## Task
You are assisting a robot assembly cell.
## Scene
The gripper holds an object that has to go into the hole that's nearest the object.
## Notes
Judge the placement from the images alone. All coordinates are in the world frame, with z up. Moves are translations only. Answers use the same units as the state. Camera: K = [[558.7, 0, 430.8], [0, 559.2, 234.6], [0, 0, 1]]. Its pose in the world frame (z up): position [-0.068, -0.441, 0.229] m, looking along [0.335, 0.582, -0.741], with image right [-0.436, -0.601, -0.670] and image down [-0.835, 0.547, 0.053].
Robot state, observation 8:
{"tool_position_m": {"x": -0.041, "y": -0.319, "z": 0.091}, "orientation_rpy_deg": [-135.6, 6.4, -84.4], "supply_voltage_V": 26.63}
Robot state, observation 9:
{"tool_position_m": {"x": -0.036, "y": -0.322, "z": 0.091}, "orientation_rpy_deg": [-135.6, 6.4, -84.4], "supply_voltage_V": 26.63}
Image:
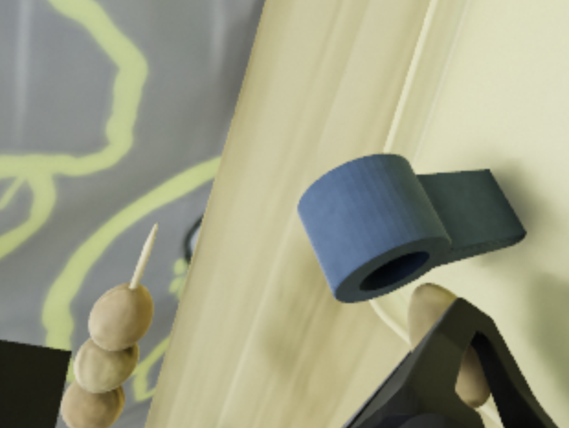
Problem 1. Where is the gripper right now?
{"x": -0.036, "y": -0.322, "z": 0.091}
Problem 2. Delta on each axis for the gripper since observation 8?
{"x": 0.005, "y": -0.003, "z": 0.000}
